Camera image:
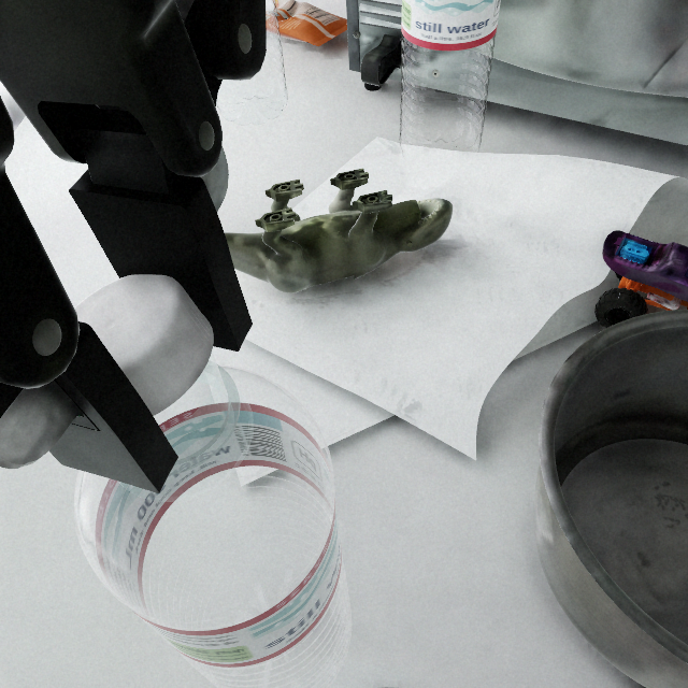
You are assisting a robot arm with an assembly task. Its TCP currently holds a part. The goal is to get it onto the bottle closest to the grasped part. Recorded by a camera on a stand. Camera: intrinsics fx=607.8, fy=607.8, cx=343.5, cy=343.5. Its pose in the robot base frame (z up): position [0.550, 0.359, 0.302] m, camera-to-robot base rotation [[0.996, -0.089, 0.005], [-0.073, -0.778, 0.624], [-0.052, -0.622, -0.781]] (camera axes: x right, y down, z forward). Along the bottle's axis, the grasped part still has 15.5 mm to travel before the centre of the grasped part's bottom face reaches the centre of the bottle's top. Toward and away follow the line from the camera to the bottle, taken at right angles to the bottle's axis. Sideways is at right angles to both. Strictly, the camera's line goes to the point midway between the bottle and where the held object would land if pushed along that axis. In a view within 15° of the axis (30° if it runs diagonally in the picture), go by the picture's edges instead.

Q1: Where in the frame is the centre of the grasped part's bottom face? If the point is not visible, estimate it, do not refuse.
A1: (146, 364)
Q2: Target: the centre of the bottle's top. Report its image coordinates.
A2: (170, 410)
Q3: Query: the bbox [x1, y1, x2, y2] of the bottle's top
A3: [100, 354, 239, 473]
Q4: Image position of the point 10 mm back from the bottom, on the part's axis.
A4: (114, 328)
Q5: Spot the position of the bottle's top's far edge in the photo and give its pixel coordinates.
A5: (146, 363)
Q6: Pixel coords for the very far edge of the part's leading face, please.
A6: (130, 326)
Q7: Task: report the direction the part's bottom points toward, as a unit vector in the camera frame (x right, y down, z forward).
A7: [0.33, 0.64, 0.69]
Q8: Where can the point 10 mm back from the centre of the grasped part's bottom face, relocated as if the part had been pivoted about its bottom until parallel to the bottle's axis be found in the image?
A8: (128, 329)
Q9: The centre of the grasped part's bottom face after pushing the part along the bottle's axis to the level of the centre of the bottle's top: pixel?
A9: (169, 409)
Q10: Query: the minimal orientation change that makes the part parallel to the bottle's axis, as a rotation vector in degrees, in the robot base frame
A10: [5, 16, 0]
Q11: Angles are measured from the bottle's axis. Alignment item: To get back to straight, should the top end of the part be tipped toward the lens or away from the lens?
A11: The top end should be tipped 12° toward the lens.
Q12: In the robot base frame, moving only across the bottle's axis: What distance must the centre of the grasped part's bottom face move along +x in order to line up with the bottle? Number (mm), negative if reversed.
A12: 0.2
